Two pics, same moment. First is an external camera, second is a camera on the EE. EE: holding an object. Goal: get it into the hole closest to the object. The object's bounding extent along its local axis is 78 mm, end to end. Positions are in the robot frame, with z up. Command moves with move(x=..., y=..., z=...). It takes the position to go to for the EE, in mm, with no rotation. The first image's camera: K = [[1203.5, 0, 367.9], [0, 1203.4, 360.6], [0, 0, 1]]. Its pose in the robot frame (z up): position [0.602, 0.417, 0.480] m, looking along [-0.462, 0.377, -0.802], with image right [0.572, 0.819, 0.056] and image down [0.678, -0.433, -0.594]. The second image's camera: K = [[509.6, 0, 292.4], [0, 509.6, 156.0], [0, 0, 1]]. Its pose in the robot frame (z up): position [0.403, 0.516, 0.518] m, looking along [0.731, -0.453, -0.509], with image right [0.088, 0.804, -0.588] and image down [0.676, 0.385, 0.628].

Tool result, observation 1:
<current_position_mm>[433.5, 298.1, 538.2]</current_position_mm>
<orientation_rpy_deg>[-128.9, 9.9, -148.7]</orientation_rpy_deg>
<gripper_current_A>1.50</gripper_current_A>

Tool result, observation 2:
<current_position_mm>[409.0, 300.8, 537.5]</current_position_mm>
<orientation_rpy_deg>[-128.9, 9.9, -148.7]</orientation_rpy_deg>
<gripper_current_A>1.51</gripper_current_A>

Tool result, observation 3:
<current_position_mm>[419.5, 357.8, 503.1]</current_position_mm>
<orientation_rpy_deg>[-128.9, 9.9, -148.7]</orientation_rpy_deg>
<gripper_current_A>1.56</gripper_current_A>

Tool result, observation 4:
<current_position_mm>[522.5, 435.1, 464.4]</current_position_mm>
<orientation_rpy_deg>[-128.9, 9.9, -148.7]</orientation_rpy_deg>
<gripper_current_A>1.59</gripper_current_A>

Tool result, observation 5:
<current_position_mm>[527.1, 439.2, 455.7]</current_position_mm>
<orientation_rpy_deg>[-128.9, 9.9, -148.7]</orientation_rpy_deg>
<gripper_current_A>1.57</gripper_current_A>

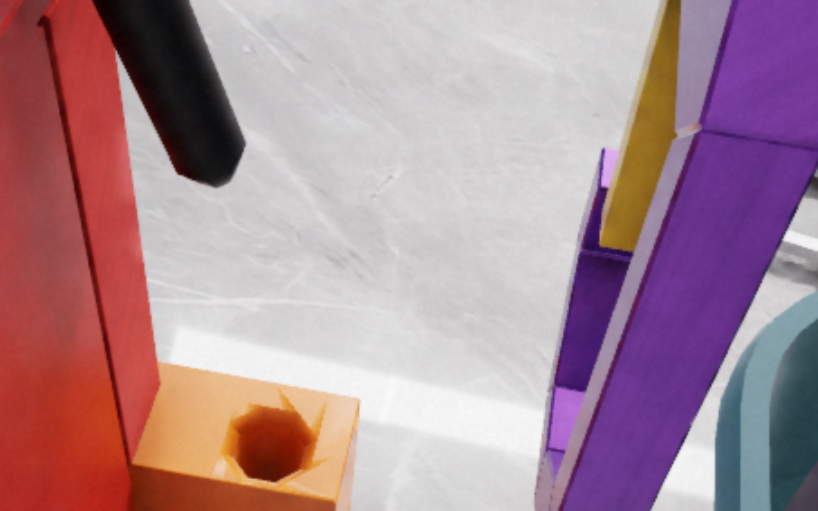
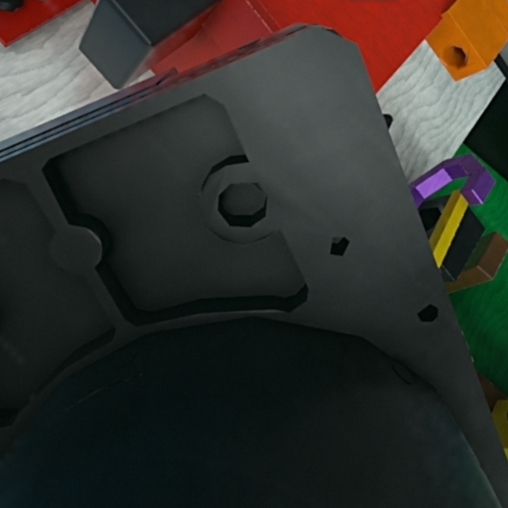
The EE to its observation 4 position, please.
move(x=522.5, y=435.1, z=464.4)
